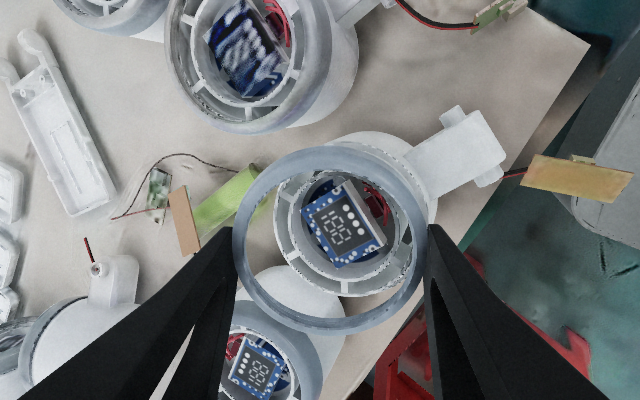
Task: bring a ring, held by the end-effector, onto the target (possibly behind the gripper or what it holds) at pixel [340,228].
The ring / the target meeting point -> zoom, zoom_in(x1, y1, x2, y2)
zoom_in(160, 60, 470, 370)
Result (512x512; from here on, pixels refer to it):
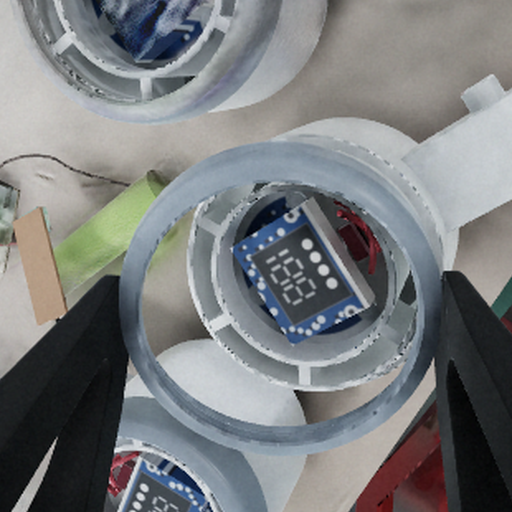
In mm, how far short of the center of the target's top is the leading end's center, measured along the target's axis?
10.8 mm
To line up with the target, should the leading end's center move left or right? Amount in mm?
Right, 0.4 mm
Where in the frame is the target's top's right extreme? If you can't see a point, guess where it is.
[426, 293]
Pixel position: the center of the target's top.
[298, 278]
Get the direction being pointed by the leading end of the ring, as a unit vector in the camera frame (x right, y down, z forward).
[0.06, -0.28, 0.96]
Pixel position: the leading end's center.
[280, 296]
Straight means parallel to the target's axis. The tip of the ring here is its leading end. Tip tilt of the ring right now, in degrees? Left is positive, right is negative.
+16°
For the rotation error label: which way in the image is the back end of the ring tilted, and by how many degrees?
Right, 16°
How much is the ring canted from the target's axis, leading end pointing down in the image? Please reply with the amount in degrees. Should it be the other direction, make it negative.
-1
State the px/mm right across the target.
4.7
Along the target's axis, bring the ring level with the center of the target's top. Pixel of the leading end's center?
[296, 278]
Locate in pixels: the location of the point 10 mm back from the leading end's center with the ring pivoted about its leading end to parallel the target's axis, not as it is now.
[262, 315]
